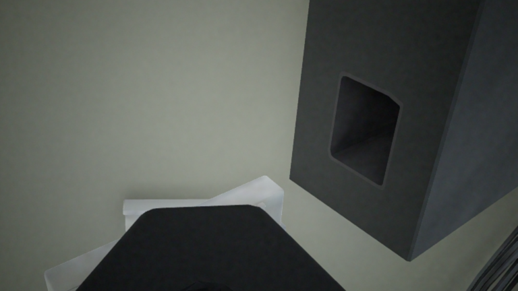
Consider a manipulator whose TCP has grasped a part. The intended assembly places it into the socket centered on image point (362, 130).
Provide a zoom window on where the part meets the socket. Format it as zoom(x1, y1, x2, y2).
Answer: zoom(110, 1, 400, 291)
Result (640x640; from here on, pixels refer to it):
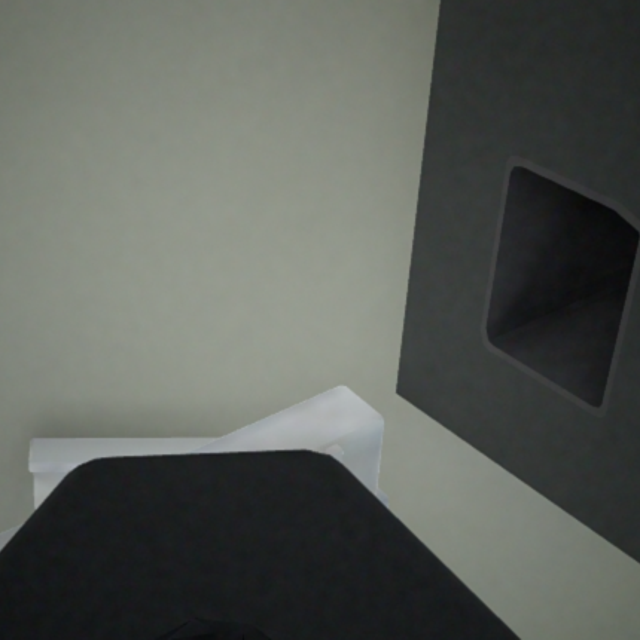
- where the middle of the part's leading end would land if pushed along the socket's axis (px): (470, 398)

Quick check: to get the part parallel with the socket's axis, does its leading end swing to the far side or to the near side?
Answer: far side

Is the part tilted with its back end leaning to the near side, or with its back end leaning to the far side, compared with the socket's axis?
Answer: far side
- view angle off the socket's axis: 44°
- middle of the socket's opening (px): (556, 286)

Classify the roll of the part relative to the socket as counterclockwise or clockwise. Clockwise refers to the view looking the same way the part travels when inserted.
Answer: clockwise

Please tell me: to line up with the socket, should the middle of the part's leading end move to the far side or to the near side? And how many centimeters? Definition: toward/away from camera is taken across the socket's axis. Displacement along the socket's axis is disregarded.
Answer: near side, 1.15 cm

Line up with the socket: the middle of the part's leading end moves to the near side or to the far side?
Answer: near side
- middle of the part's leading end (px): (369, 446)
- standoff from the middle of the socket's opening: 0.91 cm
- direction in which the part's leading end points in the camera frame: [0.79, -0.31, 0.53]
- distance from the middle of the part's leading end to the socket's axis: 1.23 cm
